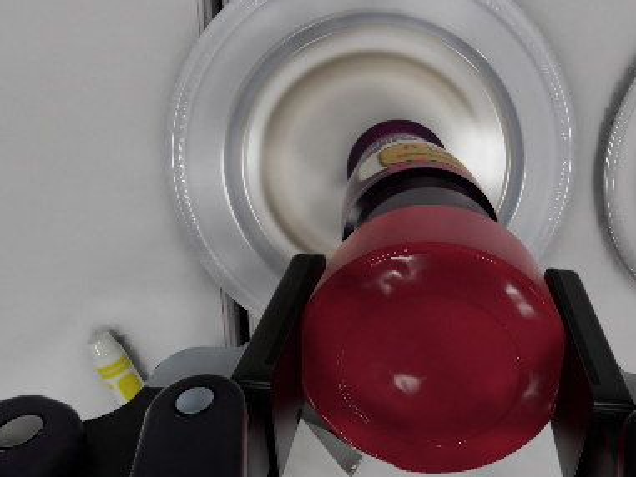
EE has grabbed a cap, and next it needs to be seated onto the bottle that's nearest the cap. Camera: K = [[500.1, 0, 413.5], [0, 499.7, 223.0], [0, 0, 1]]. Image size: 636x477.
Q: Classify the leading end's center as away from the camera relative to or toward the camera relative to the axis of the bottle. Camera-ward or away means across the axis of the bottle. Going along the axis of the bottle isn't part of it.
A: Toward
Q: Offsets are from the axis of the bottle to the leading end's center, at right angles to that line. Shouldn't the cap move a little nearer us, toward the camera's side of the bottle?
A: No
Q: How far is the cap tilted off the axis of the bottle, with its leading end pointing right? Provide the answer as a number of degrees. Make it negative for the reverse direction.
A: +9
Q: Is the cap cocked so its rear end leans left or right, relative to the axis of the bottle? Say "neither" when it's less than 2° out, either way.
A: Left
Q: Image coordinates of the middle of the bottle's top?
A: x=427, y=260
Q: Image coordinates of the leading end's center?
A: x=432, y=312
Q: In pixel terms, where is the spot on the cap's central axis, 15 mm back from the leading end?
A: x=430, y=353
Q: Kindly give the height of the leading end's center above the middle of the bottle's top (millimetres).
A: 32
